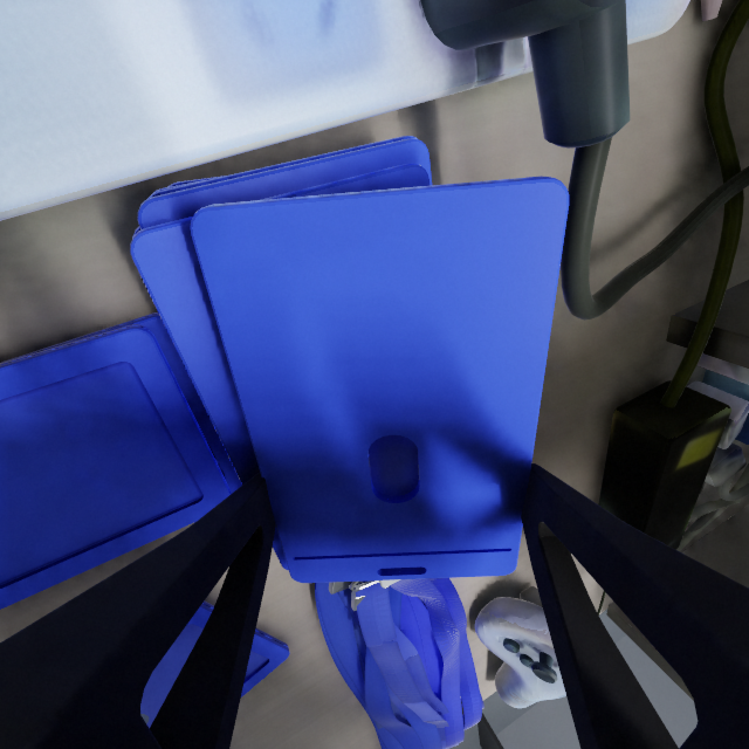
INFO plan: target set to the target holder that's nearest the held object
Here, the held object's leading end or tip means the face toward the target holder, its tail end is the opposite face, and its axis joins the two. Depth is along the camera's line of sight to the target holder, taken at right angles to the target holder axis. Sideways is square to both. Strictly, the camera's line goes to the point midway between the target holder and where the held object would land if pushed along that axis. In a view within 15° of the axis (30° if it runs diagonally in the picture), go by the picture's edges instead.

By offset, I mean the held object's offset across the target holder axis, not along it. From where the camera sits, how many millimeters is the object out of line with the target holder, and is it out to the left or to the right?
4 mm, to the right
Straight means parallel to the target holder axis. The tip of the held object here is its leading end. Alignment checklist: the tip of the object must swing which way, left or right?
left
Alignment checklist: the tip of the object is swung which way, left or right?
right
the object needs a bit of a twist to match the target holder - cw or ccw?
ccw
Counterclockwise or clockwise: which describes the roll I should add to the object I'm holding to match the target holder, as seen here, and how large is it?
Counterclockwise, 6.0°.
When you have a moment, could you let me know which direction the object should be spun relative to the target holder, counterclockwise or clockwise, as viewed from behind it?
Counterclockwise
